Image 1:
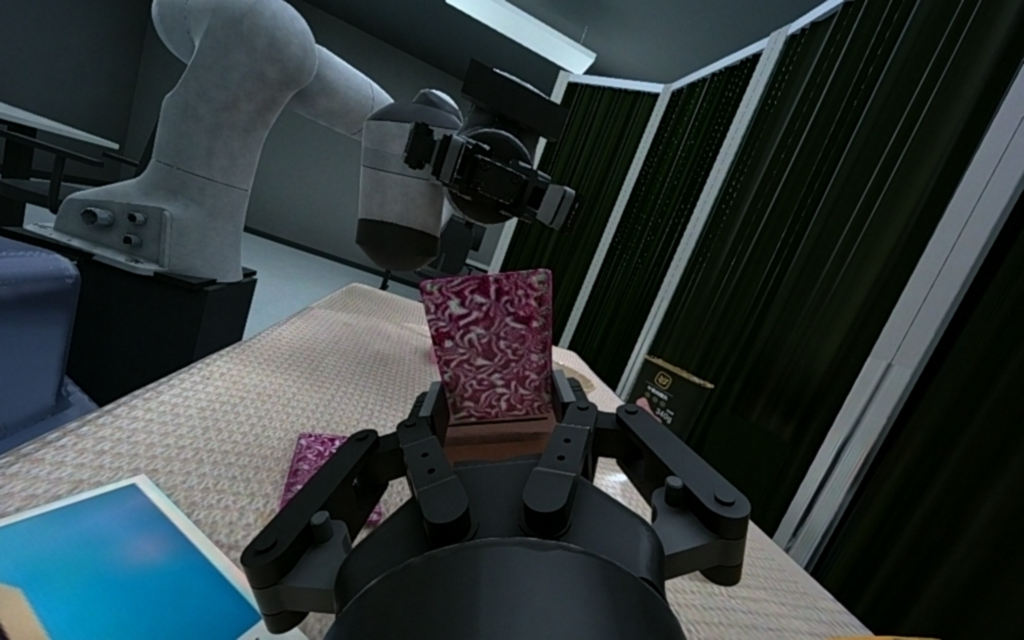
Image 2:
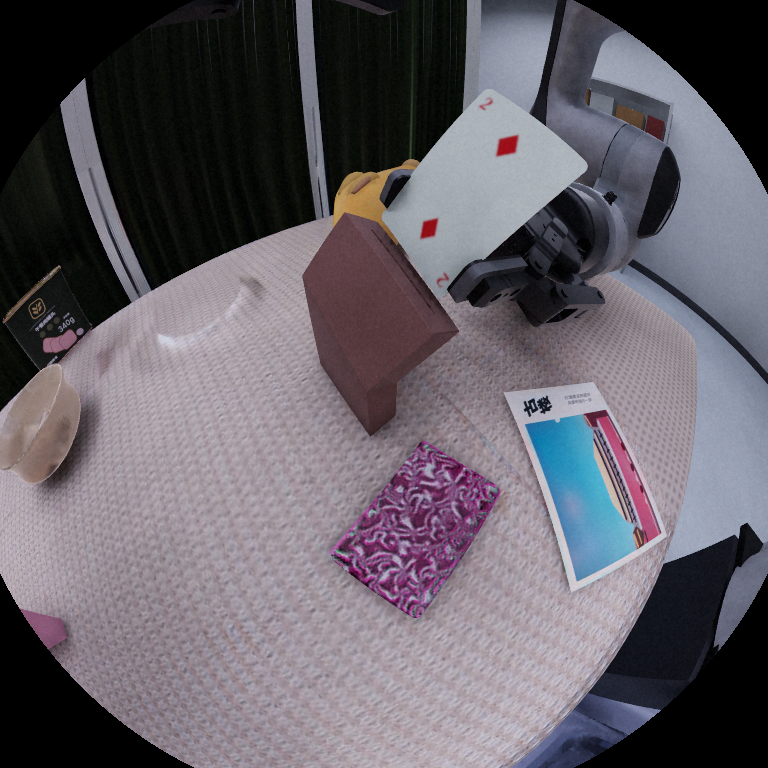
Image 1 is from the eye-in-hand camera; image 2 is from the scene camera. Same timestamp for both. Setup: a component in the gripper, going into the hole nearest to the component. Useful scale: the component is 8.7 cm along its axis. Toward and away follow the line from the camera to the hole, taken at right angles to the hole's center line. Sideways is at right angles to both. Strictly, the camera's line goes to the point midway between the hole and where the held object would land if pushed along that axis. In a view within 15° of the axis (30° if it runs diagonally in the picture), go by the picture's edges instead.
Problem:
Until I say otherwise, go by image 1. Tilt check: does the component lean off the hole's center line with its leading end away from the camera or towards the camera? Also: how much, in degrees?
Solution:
7.8° towards
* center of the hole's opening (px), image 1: [497, 422]
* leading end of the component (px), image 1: [502, 417]

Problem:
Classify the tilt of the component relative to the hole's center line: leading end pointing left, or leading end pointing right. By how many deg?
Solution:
2.4° right

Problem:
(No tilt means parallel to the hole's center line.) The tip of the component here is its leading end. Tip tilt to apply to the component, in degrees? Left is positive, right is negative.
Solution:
+2.4°
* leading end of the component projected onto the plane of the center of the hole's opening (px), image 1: [502, 424]
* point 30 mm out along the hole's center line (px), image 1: [494, 388]
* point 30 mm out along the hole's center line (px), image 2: [442, 223]
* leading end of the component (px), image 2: [407, 254]
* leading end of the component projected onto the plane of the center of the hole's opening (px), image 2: [399, 263]
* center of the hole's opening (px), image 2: [400, 267]

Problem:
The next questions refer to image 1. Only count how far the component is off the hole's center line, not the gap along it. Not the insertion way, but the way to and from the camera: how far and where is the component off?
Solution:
1.6 mm too close to the camera

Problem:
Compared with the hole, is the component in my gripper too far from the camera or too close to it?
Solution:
It's too close to the camera.
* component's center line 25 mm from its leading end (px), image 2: [440, 217]

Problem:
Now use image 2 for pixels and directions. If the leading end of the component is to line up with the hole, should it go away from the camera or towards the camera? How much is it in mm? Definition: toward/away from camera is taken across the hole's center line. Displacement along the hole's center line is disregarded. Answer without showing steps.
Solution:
2.9 mm towards

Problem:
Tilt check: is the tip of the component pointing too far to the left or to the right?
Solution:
right

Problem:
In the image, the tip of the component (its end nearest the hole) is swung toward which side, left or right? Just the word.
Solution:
right
